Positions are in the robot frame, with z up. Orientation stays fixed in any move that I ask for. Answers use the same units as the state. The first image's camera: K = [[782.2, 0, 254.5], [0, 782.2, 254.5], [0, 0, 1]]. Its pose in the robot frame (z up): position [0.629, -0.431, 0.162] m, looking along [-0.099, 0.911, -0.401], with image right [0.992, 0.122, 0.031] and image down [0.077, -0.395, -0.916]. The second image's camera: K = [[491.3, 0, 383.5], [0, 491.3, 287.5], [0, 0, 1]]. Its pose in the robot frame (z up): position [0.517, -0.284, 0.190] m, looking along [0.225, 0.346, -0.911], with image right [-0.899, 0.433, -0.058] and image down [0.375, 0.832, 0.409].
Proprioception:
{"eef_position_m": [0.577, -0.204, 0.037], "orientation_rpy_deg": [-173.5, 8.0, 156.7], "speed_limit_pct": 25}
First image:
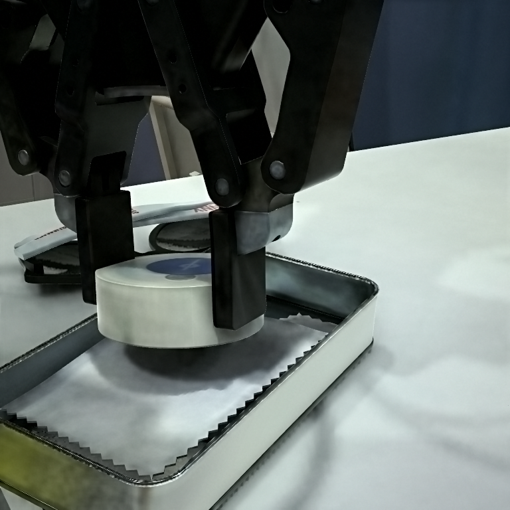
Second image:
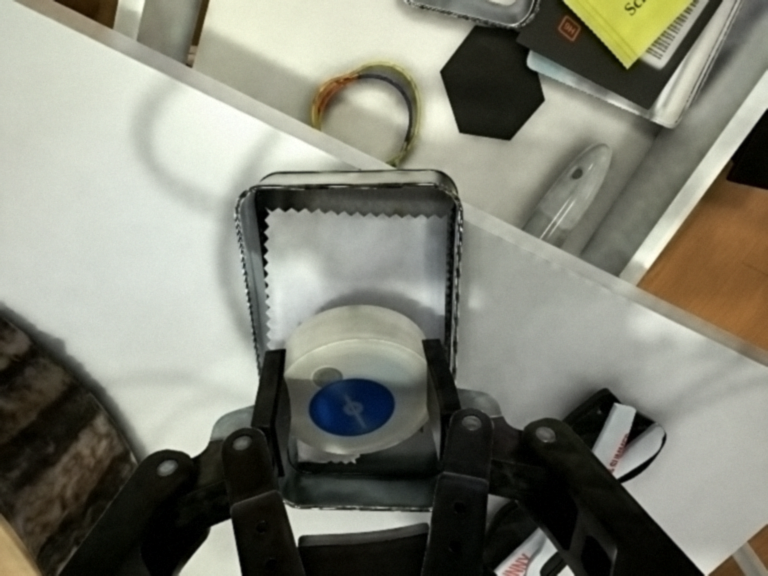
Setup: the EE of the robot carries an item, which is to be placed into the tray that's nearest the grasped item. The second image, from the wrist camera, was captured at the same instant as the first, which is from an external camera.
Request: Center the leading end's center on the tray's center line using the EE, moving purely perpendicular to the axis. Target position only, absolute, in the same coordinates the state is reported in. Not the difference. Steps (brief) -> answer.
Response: Now at [0.577, -0.204, 0.037]
Move by [0.005, 0.008, 0.000]
x: 0.577 + 0.005 = 0.582
y: -0.204 + 0.008 = -0.196
z: 0.037 + 0.000 = 0.037
Answer: [0.582, -0.196, 0.037]
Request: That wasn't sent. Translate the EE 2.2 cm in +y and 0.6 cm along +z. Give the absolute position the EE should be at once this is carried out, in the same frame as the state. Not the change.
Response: [0.577, -0.182, 0.043]
